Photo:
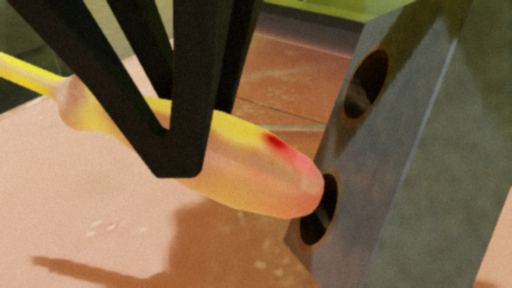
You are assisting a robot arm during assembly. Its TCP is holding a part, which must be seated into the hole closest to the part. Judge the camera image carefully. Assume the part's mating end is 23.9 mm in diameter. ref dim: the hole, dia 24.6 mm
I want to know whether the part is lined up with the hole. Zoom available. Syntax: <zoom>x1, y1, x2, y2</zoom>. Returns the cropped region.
<zoom>200, 88, 400, 288</zoom>
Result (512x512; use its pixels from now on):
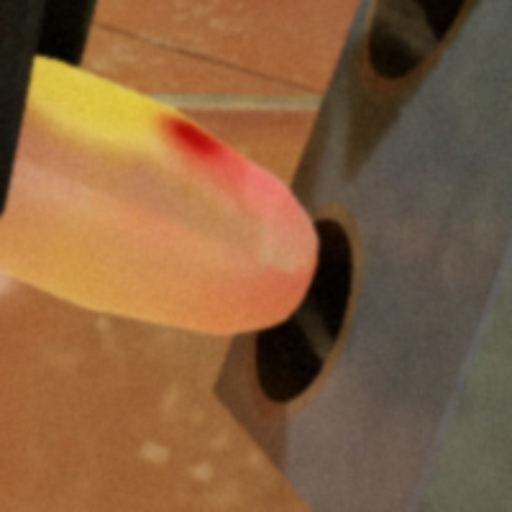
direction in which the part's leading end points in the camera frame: [0.92, 0.38, -0.06]
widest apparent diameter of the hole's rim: 192 px
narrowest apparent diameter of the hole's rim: 82 px
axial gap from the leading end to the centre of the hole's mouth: 1.0 mm
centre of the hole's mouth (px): [300, 308]
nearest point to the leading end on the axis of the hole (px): [293, 306]
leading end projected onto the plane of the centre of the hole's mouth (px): [317, 285]
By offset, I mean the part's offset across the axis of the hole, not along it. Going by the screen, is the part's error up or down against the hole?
The error is up on the screen.
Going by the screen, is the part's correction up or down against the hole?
The correction is down on the screen.
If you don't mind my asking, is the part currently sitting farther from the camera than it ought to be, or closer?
closer
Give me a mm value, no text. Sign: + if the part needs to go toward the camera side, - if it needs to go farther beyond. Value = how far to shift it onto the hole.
-2.4
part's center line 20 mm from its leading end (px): [164, 222]
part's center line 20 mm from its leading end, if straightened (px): [167, 232]
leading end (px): [309, 282]
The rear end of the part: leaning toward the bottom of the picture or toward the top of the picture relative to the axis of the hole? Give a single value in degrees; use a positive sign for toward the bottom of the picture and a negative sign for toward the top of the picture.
-4
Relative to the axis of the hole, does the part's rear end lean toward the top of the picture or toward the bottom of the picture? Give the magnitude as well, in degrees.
4° up
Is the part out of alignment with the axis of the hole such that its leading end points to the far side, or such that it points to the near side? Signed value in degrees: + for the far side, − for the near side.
-17
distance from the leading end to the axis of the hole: 4.3 mm
